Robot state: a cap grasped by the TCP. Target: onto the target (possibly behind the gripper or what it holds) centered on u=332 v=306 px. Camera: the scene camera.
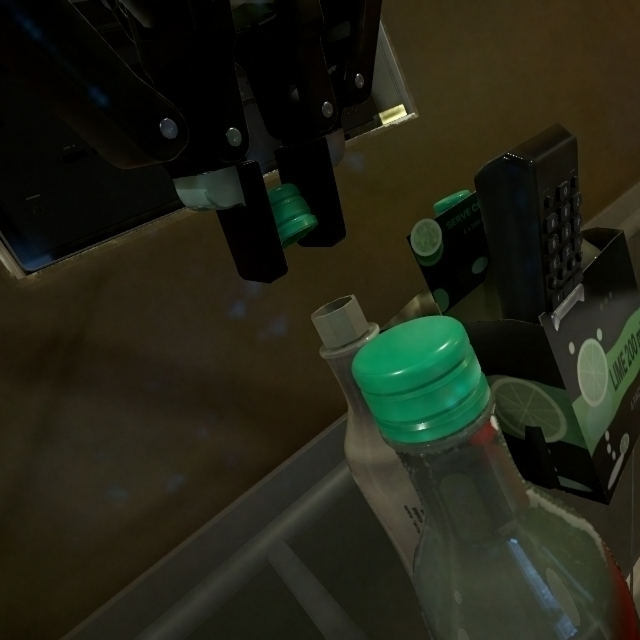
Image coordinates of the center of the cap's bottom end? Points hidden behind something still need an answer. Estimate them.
(288, 242)

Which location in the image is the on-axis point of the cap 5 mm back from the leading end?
(281, 230)

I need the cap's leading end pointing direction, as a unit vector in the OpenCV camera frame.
[0.52, 0.85, 0.09]

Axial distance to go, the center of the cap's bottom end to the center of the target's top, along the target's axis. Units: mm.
30 mm

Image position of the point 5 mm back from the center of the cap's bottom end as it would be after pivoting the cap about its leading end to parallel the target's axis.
(282, 229)

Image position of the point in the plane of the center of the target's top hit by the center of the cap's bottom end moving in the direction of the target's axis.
(324, 314)

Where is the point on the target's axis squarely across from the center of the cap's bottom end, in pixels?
(298, 236)

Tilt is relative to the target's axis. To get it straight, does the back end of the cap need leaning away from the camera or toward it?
Toward the camera

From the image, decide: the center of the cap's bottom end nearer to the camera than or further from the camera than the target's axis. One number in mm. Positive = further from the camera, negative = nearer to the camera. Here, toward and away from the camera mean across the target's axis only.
-7

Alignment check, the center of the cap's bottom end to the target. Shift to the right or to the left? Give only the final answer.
Right

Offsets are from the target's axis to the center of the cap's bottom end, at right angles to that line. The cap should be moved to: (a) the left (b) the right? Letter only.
b

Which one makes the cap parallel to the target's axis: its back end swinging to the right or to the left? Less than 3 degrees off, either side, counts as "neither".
Right

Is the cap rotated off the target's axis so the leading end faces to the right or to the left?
Right

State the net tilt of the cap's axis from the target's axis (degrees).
9.6
